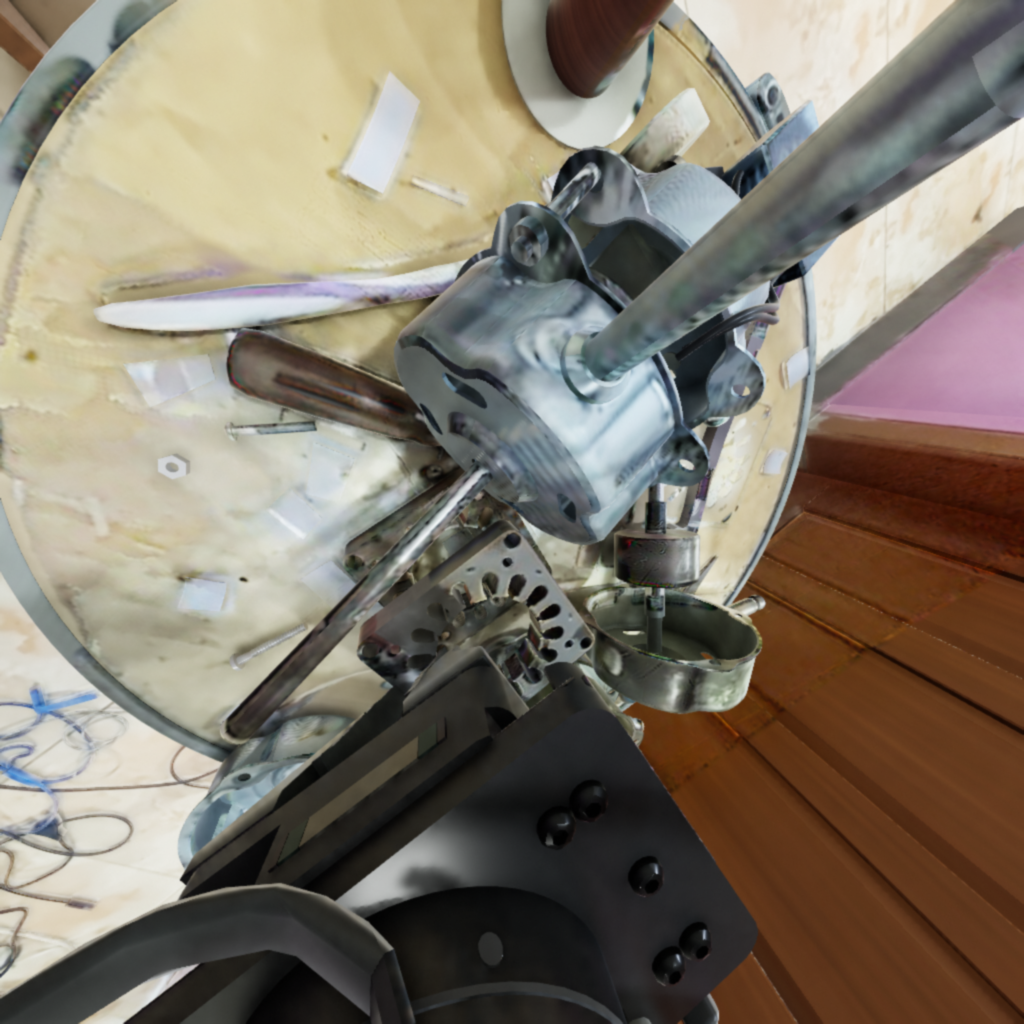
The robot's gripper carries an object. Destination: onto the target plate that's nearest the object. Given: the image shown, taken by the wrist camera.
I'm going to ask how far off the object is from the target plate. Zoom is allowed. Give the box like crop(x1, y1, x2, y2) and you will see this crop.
crop(310, 370, 710, 770)
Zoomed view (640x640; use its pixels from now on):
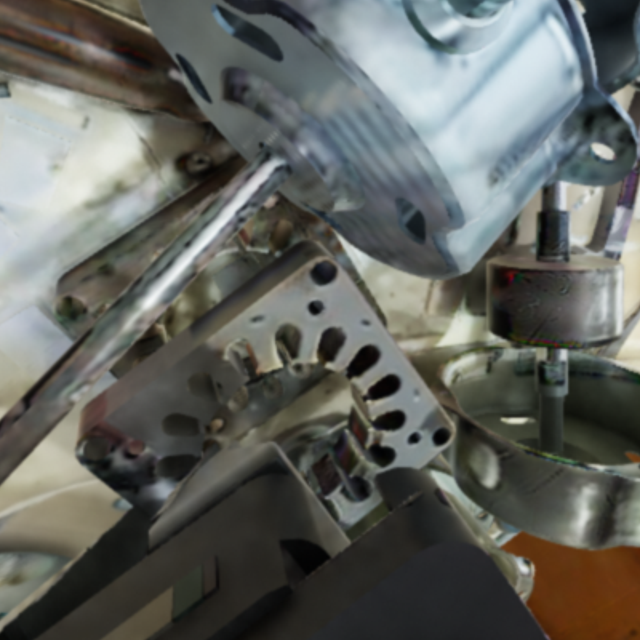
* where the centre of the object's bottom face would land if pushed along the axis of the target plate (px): [258, 369]
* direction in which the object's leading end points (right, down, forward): [-0.32, -0.29, 0.90]

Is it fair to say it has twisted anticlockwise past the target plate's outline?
Yes

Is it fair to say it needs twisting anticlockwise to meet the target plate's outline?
No

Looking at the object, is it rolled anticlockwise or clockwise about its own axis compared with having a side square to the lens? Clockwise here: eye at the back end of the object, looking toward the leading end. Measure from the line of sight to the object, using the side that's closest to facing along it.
anticlockwise

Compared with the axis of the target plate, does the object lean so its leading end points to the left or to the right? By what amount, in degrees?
0°
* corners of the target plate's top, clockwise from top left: [39, 305], [283, 144], [395, 330], [204, 467]
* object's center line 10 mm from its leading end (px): [286, 436]
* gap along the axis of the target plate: 21.2 mm

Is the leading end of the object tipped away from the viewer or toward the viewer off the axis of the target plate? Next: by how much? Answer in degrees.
away, 4°
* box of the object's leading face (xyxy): [67, 231, 440, 568]
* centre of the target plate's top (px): [240, 319]
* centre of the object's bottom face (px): [277, 413]

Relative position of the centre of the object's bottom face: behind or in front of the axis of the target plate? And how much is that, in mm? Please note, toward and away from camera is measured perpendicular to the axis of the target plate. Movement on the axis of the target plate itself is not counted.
behind, 19.2 mm

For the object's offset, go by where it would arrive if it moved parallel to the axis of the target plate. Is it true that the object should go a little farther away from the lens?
No
